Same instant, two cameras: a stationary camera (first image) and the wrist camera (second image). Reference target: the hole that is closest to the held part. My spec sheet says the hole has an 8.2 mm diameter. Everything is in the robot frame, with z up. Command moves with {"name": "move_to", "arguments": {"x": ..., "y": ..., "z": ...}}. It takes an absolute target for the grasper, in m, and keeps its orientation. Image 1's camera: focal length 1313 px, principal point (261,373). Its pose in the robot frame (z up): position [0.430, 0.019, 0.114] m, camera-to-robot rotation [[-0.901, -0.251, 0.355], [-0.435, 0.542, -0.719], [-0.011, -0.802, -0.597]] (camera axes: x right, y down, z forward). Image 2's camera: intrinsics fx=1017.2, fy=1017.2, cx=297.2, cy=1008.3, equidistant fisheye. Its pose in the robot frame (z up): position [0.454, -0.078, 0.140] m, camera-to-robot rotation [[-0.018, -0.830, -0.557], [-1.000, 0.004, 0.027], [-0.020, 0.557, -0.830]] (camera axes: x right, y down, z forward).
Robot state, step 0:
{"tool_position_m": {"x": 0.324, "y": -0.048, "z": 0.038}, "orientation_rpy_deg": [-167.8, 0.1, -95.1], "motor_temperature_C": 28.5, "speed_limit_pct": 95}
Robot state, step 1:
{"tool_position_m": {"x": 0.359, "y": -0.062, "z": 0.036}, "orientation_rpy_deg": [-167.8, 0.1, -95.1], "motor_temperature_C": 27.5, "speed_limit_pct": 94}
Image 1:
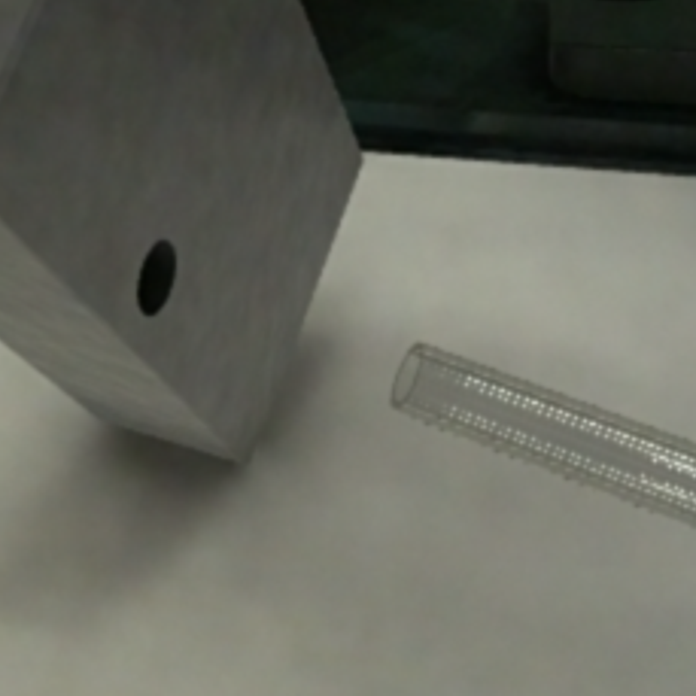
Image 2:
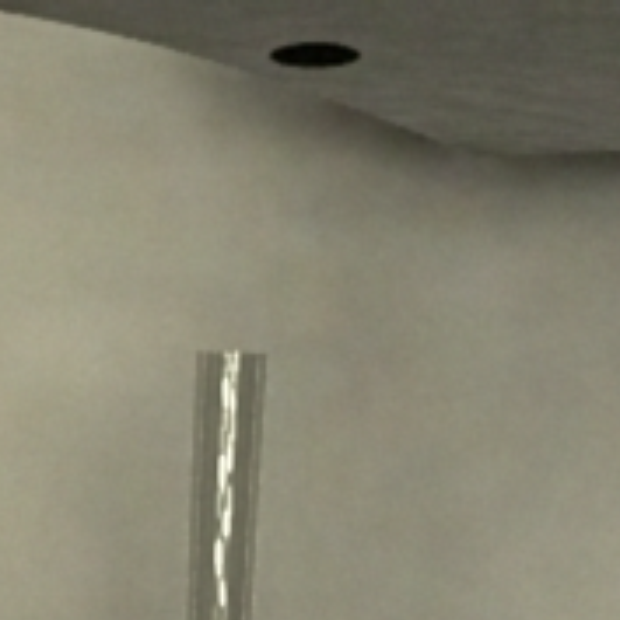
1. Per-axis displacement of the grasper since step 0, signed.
{"x": 0.035, "y": -0.014, "z": -0.002}
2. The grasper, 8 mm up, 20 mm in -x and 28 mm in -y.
{"name": "move_to", "arguments": {"x": 0.339, "y": -0.090, "z": 0.044}}
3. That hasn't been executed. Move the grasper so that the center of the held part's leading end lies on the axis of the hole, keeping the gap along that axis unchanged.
{"name": "move_to", "arguments": {"x": 0.359, "y": -0.070, "z": 0.034}}
